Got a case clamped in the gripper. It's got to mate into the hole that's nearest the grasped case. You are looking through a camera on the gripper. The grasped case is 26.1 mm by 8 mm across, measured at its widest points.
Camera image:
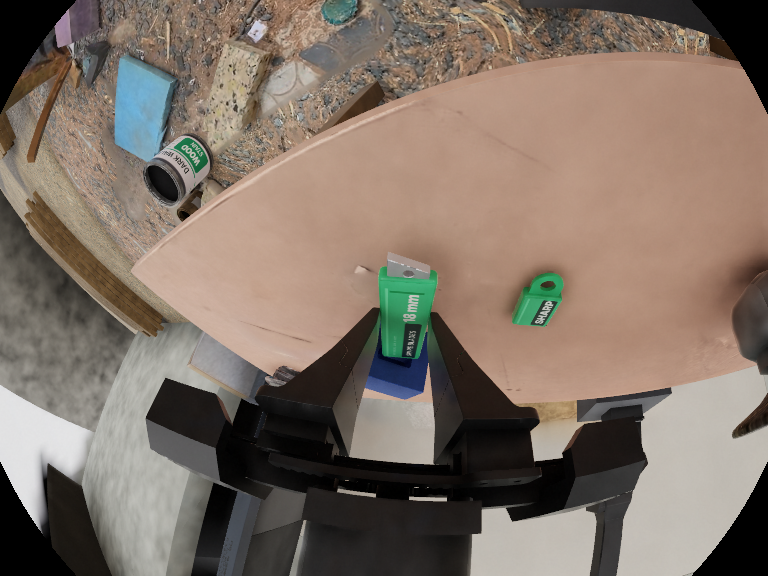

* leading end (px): [401, 353]
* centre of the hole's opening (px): [395, 358]
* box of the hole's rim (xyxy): [376, 347, 412, 368]
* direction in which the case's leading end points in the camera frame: [0.02, 0.56, 0.82]
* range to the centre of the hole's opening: 21.6 cm
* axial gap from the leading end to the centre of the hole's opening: 11 mm
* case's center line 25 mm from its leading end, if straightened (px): [416, 341]
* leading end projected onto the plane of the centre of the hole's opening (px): [395, 357]
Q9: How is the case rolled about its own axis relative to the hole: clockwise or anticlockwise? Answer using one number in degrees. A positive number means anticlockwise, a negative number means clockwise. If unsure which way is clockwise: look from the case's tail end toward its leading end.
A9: 6
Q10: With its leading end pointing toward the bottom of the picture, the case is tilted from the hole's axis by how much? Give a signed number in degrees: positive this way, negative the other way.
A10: 3
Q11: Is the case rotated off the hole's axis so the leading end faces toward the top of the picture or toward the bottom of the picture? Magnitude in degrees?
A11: down, 3°
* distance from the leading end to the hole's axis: 0 mm
